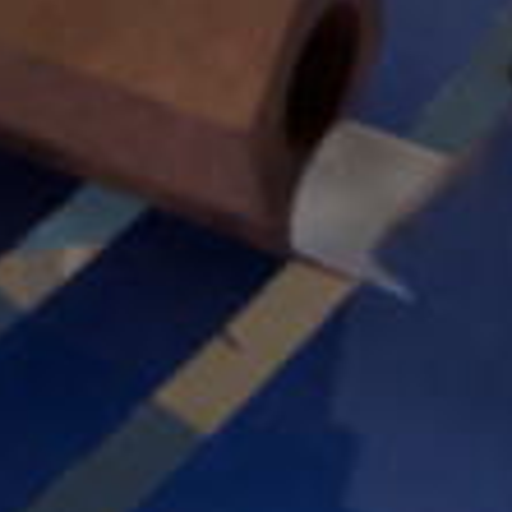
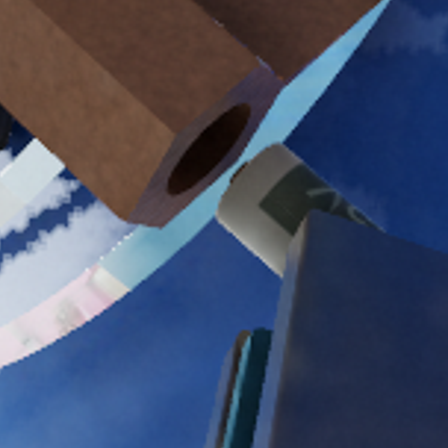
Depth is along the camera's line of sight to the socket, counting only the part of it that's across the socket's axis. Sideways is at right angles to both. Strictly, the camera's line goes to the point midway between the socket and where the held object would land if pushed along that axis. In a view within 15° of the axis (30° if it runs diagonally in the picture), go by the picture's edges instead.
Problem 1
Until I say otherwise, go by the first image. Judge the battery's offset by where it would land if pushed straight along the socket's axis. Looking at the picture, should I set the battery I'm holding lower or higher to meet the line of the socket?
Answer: higher
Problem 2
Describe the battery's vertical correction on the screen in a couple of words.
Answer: Move it up
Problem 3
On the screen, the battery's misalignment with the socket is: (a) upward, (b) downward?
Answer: (b) downward
